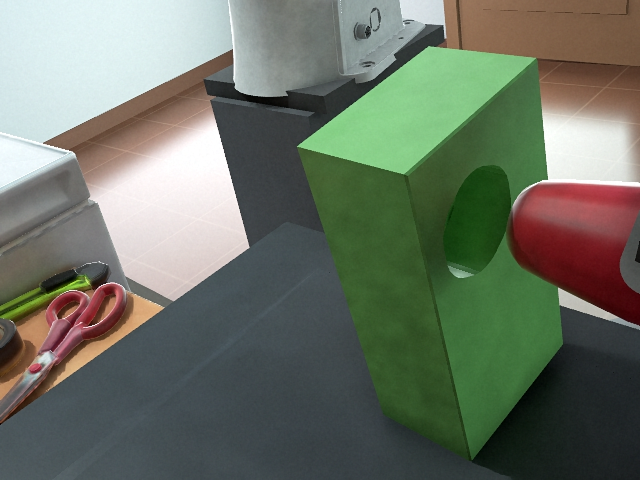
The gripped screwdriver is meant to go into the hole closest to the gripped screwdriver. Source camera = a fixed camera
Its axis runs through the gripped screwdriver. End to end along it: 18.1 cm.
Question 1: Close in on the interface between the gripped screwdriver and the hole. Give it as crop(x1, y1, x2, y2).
crop(350, 50, 640, 340)
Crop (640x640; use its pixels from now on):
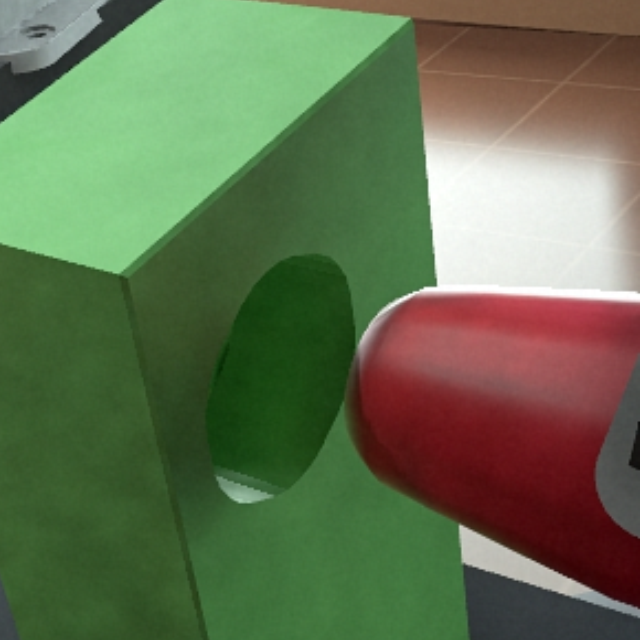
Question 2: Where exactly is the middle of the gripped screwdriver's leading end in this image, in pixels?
[376, 375]
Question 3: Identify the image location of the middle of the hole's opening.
[284, 379]
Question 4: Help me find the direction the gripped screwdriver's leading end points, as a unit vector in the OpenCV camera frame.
[-0.71, -0.24, 0.67]
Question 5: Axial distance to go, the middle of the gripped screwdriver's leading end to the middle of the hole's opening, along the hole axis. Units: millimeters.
10.9 mm
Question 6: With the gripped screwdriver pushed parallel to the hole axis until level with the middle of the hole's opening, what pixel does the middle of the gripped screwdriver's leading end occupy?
[286, 350]
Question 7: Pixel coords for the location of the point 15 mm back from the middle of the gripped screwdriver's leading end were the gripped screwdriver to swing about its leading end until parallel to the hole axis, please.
[513, 413]
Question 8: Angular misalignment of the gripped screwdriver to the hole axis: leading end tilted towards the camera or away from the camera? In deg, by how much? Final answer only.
0.3° away
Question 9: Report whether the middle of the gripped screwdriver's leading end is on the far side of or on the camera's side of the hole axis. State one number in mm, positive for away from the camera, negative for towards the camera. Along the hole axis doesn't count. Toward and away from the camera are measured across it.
-1.3
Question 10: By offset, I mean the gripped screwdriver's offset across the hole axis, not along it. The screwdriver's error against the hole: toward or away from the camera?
Toward
